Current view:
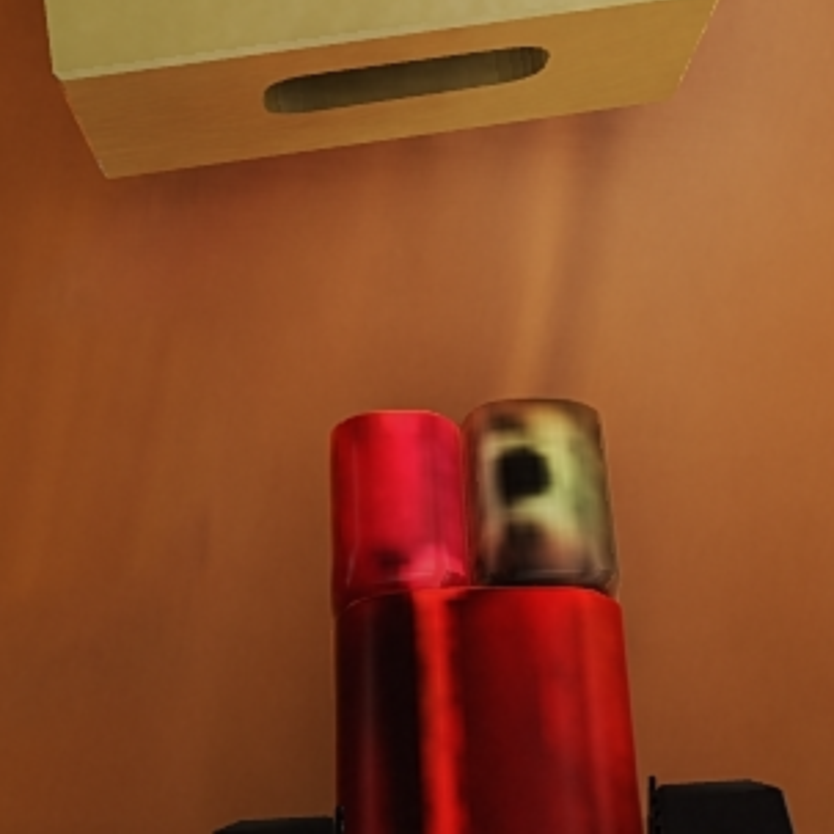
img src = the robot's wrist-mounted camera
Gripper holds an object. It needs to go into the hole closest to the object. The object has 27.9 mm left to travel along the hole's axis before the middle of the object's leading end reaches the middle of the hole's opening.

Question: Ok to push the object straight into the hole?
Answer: Not yet. Tilt the object's rear end 5° right and 26° to the far side, pivoting on its leading end. Shift the object 1 mm left. Then push it straight in.

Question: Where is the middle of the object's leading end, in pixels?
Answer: (465, 425)

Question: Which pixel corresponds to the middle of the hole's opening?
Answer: (406, 80)

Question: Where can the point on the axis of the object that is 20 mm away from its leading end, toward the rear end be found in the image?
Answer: (479, 662)

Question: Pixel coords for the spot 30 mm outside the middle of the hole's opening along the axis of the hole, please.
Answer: (462, 454)

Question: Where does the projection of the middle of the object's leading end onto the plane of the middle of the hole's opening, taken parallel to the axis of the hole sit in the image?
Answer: (413, 78)
